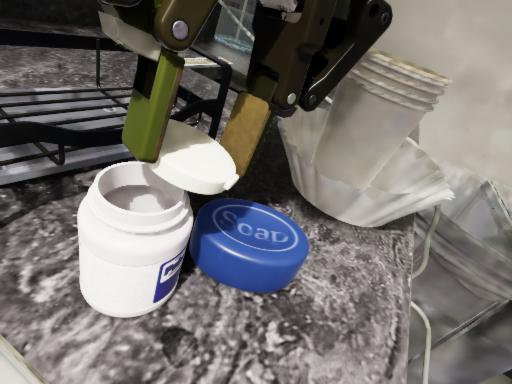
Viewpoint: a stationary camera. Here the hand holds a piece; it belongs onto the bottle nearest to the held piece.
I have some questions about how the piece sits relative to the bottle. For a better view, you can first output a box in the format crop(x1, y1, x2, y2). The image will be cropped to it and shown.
crop(10, 50, 280, 320)
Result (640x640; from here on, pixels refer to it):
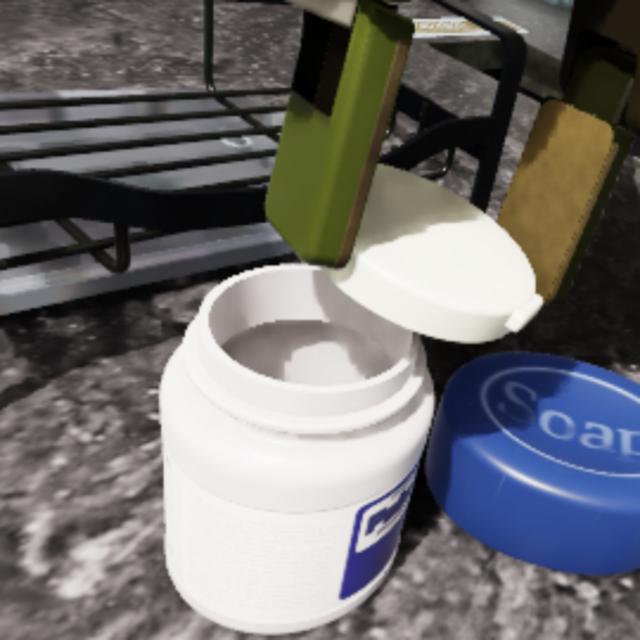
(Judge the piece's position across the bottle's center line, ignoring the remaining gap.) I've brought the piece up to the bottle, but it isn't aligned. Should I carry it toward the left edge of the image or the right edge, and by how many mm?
The left edge, 15.4 mm
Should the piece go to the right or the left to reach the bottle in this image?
The left
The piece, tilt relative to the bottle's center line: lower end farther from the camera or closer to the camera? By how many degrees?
1° closer
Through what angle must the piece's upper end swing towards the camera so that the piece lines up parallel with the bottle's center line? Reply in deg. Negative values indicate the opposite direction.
+1
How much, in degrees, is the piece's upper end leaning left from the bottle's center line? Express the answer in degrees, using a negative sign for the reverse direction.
-15
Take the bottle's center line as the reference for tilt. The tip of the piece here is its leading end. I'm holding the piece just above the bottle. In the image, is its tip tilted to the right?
No
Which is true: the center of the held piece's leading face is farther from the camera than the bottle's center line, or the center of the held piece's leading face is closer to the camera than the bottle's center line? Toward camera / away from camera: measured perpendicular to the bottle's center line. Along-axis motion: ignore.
farther
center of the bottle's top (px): (316, 321)
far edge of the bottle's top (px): (330, 266)
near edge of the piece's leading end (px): (412, 332)
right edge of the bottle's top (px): (421, 337)
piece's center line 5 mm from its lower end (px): (427, 242)
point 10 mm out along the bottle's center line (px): (321, 275)
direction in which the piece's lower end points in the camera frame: [-0.53, 0.73, 0.44]
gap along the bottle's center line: 11.3 mm
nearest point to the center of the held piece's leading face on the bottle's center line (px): (322, 269)
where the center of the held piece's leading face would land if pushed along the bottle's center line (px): (406, 311)
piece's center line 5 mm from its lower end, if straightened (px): (420, 240)
